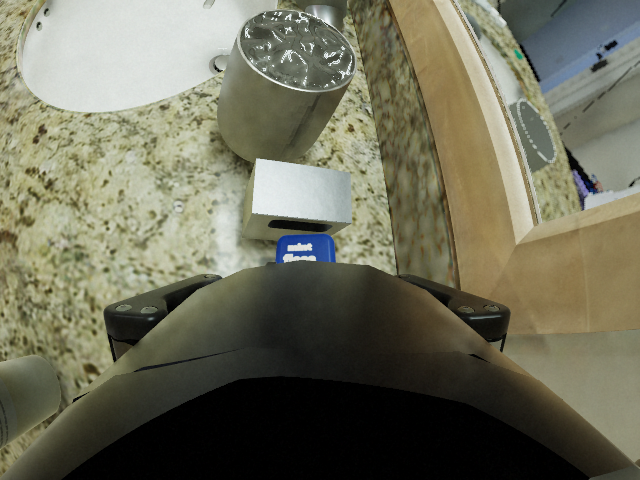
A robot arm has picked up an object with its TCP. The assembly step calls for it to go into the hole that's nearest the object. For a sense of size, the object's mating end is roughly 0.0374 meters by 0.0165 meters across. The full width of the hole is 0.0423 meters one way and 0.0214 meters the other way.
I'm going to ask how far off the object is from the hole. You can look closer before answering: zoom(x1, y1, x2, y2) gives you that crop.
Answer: zoom(230, 140, 390, 300)
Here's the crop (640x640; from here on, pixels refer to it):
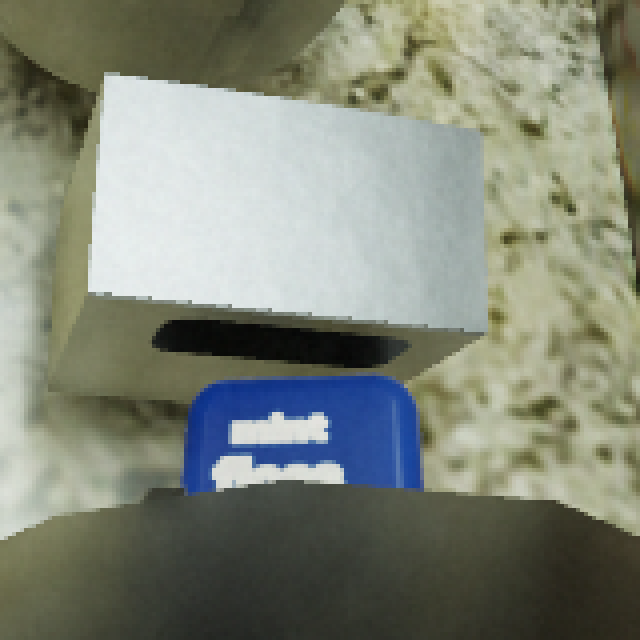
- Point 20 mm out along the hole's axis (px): [277, 463]
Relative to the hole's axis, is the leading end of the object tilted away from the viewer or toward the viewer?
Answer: Away
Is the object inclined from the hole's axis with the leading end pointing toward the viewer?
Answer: No
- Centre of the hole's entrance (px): [280, 345]
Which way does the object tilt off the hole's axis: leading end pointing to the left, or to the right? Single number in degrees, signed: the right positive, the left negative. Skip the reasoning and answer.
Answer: 0
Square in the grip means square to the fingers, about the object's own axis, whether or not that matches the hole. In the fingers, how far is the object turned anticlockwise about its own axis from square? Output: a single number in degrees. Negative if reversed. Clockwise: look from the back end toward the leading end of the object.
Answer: 7
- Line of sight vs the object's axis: 63 degrees
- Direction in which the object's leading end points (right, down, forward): [0.00, -0.89, 0.45]
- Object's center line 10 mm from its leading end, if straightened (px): [304, 452]
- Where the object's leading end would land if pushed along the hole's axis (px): [305, 334]
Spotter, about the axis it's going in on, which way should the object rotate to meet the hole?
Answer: Clockwise
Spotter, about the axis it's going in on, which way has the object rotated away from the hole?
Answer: Counterclockwise
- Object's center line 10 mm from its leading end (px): [304, 447]
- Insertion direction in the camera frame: [0.00, -0.98, 0.22]
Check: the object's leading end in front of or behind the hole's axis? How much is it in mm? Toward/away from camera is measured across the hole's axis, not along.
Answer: Hard to tell from this view: probably between 13.0 mm in front and 2.0 mm in front. I'd look again from closer, or from another side.
